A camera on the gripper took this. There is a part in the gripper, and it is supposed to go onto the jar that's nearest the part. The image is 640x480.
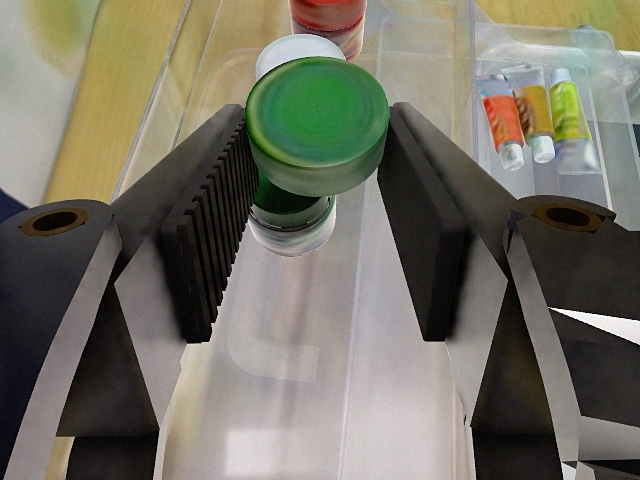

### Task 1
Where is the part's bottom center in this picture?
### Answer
(317, 140)
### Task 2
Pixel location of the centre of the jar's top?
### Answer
(285, 176)
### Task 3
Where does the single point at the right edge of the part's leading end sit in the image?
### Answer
(383, 133)
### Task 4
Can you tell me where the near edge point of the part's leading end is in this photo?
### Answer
(325, 197)
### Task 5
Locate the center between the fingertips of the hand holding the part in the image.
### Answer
(317, 146)
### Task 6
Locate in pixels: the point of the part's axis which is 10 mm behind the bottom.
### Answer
(316, 112)
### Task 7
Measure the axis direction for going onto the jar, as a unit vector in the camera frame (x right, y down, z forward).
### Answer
[0.02, 0.42, 0.91]
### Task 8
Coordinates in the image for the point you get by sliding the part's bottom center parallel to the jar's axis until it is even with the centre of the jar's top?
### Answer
(320, 198)
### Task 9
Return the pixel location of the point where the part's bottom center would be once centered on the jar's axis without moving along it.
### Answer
(274, 114)
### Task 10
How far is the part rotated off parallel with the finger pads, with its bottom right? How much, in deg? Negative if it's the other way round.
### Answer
0
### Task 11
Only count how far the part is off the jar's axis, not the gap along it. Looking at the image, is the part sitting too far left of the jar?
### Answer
No
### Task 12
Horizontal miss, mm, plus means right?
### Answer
10.2 mm
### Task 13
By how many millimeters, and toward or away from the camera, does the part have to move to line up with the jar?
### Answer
9.7 mm away from the camera.
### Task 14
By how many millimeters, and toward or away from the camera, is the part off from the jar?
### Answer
9.7 mm toward the camera.
